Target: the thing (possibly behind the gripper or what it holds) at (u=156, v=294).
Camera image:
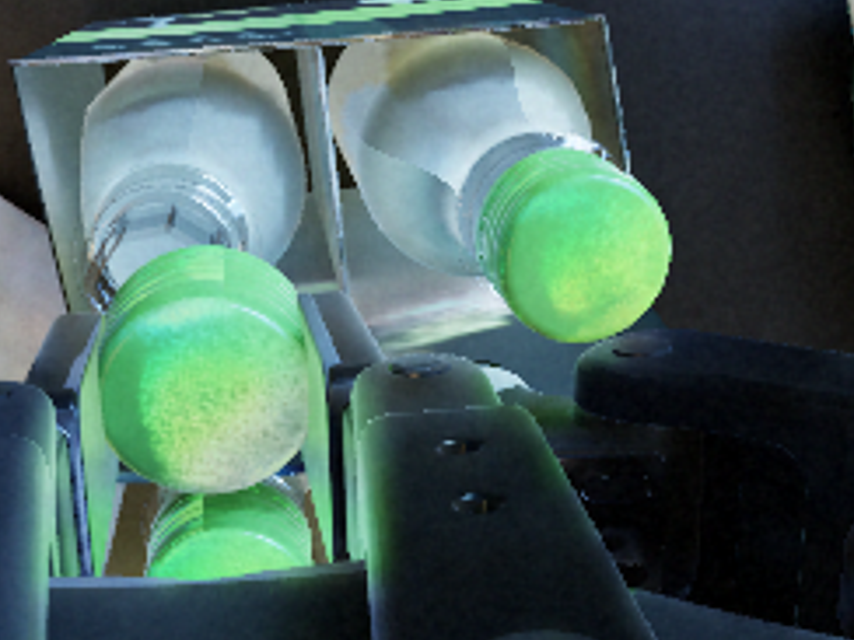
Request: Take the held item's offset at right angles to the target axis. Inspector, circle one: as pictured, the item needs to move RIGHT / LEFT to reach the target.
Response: Left
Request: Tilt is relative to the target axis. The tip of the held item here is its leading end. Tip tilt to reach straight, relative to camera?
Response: 3° away from the camera.
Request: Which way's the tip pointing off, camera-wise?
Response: Toward the camera.
